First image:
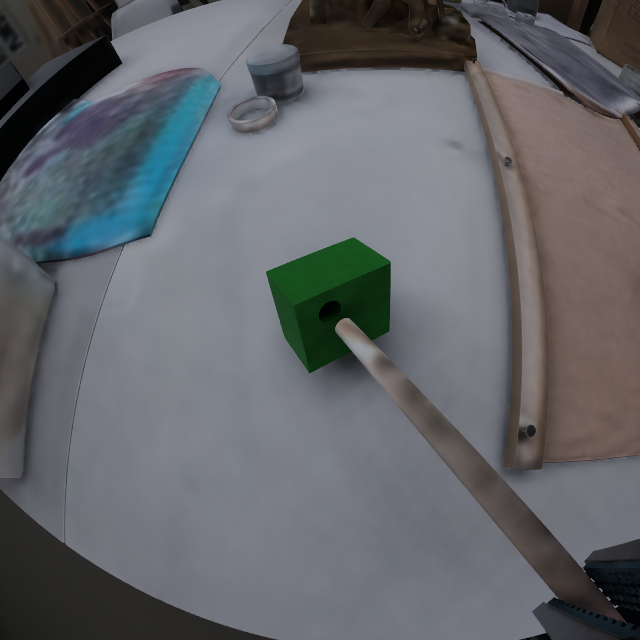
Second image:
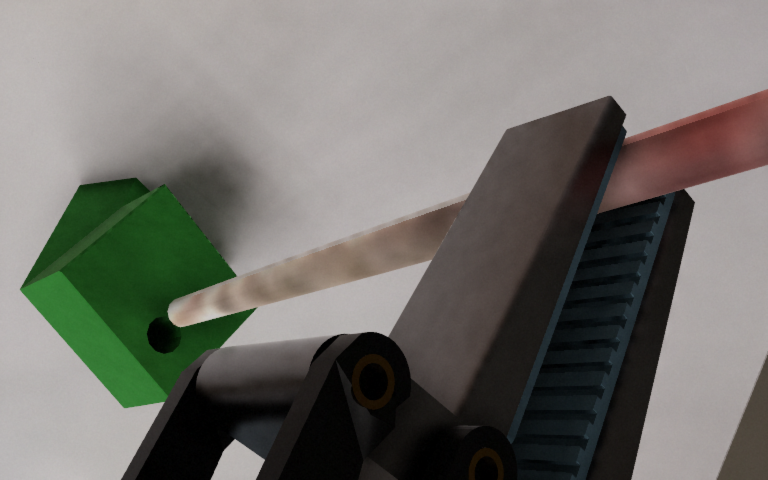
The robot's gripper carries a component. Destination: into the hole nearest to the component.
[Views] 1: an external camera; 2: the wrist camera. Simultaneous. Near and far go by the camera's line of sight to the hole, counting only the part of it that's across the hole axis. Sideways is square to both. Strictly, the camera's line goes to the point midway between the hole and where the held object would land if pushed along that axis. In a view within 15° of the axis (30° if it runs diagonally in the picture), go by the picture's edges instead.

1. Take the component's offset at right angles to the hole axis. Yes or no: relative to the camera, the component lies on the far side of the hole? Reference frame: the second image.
Yes
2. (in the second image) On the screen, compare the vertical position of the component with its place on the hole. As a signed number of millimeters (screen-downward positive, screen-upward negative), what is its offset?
-5 mm
